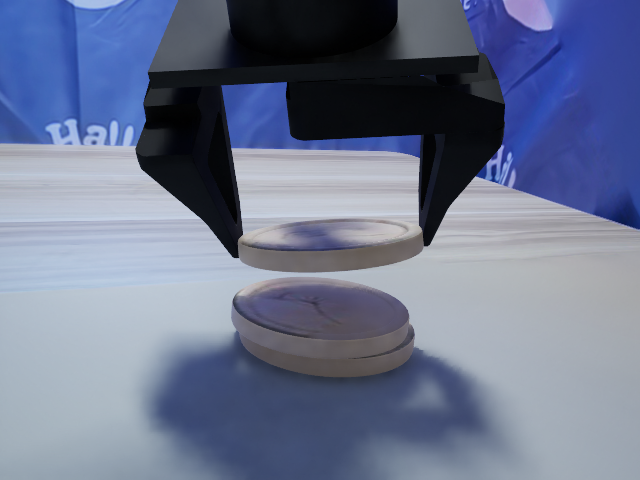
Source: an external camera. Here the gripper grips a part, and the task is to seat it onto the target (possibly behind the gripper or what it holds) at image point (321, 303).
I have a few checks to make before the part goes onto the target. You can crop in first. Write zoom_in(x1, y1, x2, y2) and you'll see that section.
zoom_in(160, 90, 500, 430)
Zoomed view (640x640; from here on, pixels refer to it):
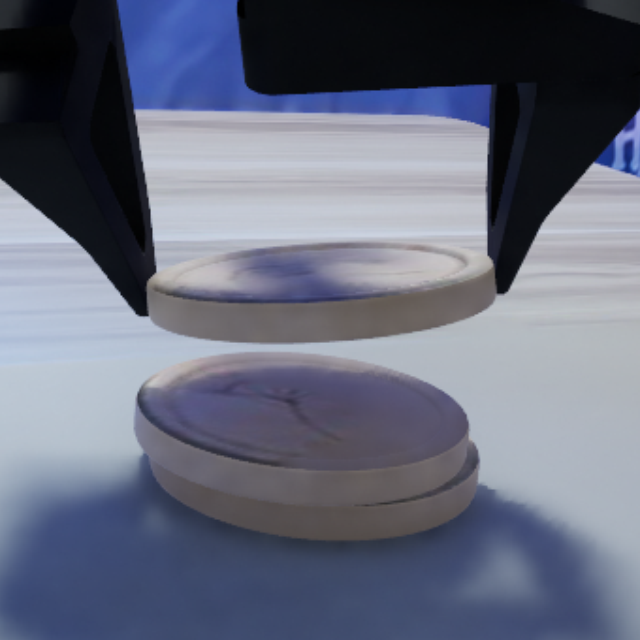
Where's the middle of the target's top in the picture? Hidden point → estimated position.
[303, 402]
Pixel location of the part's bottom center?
[322, 305]
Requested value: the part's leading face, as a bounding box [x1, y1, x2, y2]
[148, 274, 496, 345]
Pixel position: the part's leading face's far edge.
[325, 275]
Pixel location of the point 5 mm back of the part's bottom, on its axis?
[320, 284]
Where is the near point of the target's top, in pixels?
[296, 467]
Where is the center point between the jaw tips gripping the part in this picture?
[321, 288]
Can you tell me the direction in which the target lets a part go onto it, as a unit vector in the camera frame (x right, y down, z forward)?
[-0.08, 0.96, 0.26]
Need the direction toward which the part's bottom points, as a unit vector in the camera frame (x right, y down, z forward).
[0.06, 0.98, 0.18]
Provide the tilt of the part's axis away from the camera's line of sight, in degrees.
79 degrees
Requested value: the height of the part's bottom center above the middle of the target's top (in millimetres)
25.4 mm
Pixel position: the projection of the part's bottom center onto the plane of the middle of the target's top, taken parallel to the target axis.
[312, 410]
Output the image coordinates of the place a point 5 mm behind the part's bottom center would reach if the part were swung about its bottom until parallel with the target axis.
[323, 284]
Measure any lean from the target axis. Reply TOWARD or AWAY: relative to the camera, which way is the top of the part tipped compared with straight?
AWAY
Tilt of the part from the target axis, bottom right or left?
Right
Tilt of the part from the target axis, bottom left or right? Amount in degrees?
Right, 8 degrees
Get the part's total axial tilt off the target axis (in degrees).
9 degrees
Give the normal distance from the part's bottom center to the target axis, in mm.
5.1 mm
